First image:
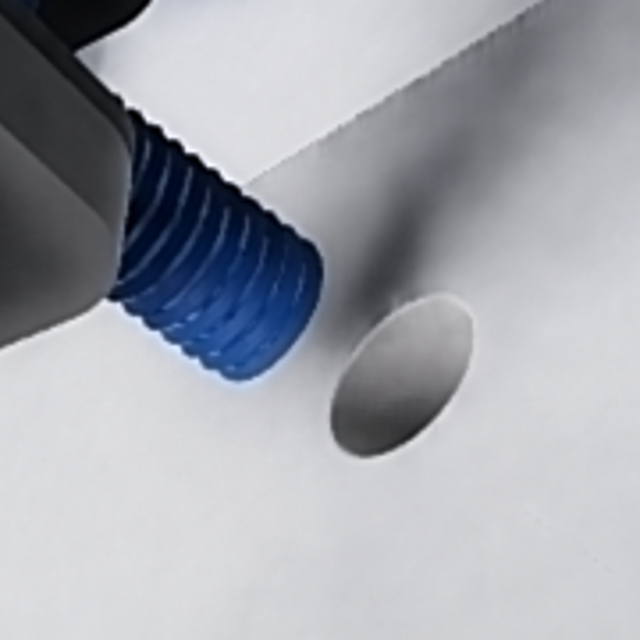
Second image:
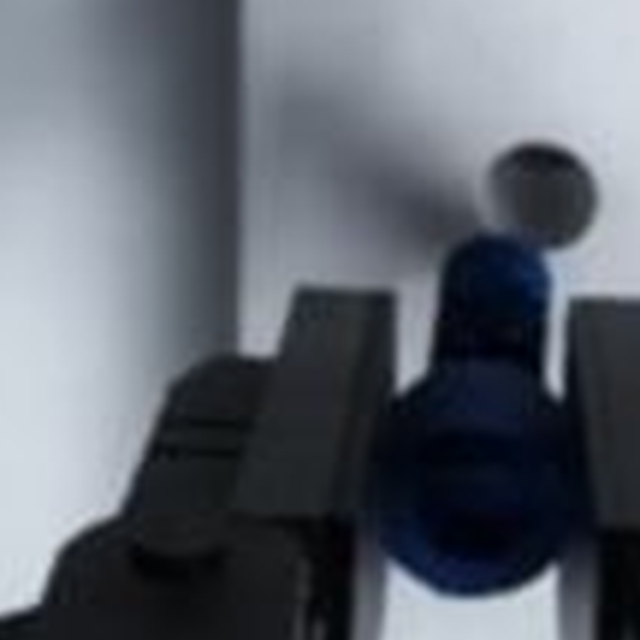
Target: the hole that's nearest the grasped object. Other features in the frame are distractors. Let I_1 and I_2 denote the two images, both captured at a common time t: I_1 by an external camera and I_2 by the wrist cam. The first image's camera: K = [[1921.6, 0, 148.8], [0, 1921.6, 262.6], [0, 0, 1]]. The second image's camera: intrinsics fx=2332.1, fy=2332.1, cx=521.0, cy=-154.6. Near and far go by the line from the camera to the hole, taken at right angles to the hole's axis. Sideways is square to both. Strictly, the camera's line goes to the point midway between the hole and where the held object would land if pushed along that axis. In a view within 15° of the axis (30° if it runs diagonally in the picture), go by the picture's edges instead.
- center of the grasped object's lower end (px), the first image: (267,311)
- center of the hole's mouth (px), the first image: (398,374)
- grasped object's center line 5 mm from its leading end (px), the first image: (195,259)
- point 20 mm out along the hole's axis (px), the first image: (101,138)
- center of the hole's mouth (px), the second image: (537,198)
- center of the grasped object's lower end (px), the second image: (495,281)
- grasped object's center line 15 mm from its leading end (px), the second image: (484,396)
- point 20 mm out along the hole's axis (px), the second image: (523,336)
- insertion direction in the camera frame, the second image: [0.05, -0.32, 0.95]
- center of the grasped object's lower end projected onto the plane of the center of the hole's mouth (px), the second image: (500,246)
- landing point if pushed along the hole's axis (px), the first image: (338,367)

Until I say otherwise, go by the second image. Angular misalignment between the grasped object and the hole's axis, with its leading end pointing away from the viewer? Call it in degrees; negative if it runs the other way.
-1

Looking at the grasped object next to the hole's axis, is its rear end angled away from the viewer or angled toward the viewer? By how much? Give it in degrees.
1 deg away

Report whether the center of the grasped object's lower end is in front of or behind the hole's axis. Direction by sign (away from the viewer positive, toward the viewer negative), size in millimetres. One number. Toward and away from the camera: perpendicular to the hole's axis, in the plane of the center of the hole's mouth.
+4.4

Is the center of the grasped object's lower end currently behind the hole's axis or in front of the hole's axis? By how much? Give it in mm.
4.4 mm behind

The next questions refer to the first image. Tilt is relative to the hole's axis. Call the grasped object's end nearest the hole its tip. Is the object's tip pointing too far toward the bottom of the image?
No

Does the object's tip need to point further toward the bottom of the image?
Yes
